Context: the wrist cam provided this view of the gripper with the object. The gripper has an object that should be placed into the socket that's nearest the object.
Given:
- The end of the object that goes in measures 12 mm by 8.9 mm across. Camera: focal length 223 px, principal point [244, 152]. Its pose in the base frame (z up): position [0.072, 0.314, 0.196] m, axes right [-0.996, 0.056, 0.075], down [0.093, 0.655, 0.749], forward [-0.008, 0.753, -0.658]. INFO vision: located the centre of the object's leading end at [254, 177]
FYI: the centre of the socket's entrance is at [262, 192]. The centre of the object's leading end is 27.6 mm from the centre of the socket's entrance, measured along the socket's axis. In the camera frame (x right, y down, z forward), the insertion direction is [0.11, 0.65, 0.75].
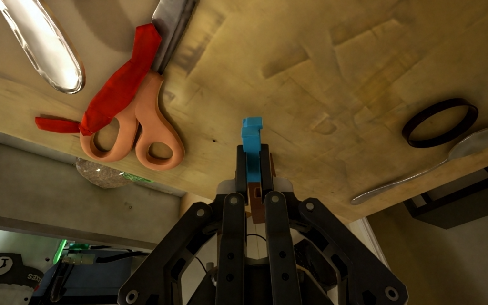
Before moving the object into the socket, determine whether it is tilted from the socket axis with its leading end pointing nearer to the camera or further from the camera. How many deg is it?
1° nearer
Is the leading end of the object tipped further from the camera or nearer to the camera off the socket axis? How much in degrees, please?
1° nearer
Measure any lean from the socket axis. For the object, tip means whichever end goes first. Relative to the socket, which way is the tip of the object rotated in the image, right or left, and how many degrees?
Left, 2 degrees
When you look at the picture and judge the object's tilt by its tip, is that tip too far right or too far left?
The tip is too far left.
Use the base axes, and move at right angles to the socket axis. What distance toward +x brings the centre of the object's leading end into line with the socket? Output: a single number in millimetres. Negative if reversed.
-5.1
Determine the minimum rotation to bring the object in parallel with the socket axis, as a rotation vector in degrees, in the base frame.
[-1, 0, 2]
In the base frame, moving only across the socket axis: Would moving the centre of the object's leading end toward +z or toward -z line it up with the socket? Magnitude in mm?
2.4 mm -z
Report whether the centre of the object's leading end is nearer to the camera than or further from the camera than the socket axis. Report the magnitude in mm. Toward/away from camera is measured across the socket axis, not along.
2.6 mm nearer
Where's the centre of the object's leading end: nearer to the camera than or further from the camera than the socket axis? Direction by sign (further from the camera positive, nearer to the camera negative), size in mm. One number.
-2.6
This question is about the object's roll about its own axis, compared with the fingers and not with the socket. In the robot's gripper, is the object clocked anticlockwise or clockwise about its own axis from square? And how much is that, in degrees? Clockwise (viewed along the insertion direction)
1° clockwise
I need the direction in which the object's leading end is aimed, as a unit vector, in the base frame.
[-0.02, 1.00, 0.03]
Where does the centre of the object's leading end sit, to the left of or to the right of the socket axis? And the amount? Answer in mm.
5.0 mm left
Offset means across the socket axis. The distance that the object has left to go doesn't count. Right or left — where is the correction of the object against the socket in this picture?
Right
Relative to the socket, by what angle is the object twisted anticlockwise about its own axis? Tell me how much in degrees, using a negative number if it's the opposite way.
-6
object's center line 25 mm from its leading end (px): [253, 157]
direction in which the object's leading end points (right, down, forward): [0.08, 0.67, 0.74]
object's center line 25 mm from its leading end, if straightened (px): [252, 158]
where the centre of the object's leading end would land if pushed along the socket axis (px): [256, 195]
